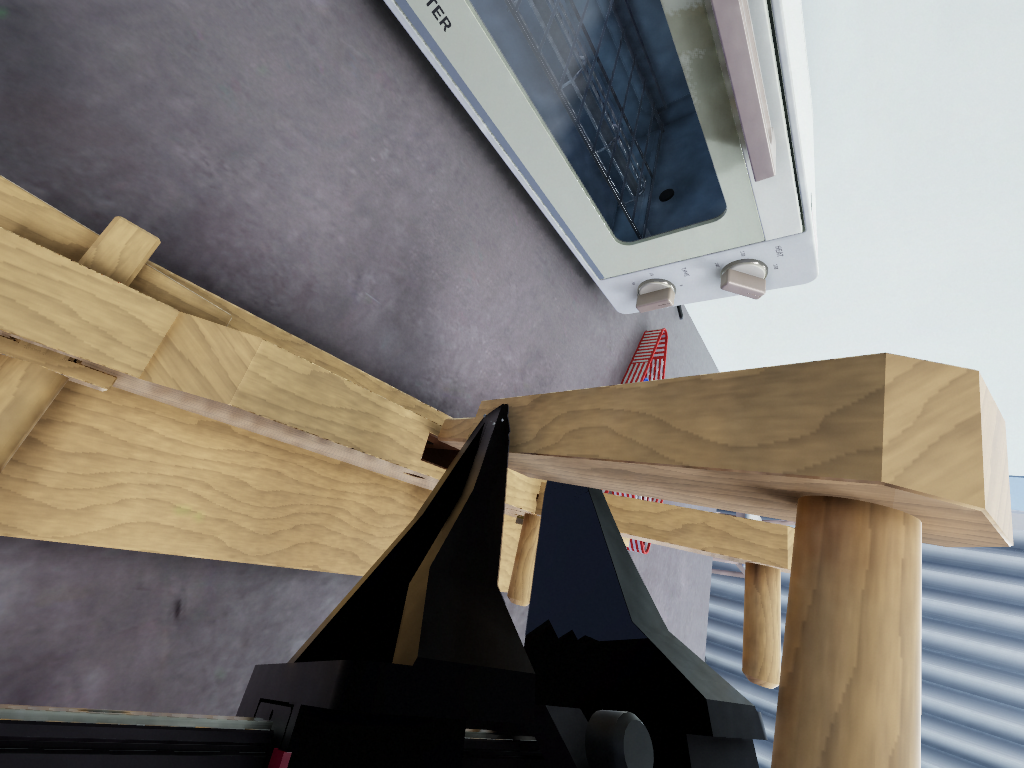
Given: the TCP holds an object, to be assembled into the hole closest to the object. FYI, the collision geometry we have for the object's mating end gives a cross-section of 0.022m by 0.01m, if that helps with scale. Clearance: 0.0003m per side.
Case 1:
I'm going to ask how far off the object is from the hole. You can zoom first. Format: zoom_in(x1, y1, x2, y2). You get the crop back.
zoom_in(350, 230, 660, 540)
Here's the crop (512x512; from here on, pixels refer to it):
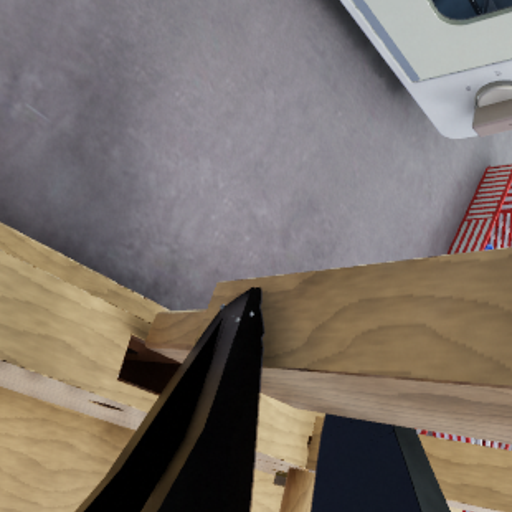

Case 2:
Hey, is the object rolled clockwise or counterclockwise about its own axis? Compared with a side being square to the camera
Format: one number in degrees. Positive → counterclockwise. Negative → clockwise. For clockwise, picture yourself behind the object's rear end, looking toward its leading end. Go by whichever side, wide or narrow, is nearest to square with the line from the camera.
-20

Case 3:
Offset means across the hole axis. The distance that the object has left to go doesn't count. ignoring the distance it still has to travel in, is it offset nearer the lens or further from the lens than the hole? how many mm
further from the lens, 3.2 mm

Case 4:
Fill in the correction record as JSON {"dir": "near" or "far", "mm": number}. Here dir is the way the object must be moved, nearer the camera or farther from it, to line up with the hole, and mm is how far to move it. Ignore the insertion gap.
{"dir": "near", "mm": 3.2}

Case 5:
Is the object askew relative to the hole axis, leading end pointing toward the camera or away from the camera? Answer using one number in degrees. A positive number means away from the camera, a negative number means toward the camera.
17

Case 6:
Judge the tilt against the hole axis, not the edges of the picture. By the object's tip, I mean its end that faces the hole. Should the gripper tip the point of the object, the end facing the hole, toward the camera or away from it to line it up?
Toward the camera

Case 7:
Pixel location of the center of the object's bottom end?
(184, 344)

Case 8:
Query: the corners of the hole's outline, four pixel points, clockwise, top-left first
(132, 336), (193, 364), (182, 403), (118, 378)

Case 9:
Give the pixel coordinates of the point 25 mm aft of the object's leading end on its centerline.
(232, 345)

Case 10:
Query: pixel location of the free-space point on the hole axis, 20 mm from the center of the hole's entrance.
(211, 376)

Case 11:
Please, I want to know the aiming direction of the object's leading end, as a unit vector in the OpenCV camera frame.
[-0.55, 0.09, 0.83]

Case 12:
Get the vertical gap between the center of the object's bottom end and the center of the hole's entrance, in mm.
5.8 mm

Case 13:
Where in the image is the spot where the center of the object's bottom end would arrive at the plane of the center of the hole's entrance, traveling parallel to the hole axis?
(169, 343)

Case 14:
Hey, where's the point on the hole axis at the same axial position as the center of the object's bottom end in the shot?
(172, 372)
